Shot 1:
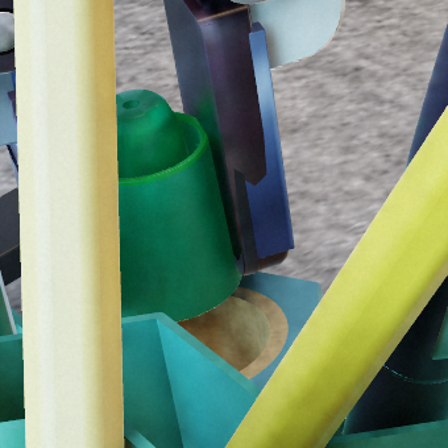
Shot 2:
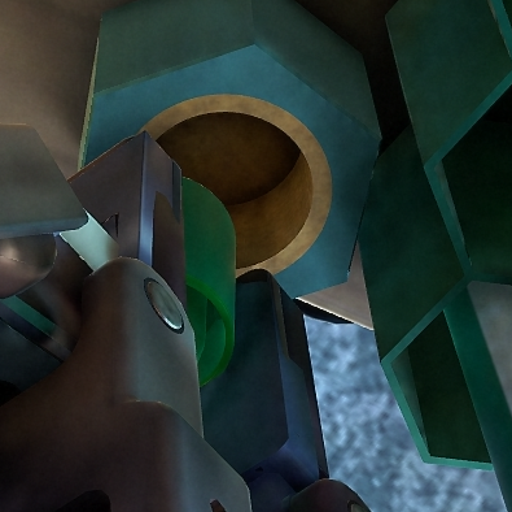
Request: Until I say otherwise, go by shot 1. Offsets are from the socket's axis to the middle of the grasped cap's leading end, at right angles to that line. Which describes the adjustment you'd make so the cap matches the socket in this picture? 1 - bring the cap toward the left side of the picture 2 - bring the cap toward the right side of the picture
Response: 2

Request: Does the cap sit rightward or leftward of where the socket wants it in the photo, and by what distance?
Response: Leftward, 0.6 mm

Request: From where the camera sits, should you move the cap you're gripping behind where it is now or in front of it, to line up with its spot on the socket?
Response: In front

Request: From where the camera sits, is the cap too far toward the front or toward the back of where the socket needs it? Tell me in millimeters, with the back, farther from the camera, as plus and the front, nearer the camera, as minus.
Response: +9.6 mm

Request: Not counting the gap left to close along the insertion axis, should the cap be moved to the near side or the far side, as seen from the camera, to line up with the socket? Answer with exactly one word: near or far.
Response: near
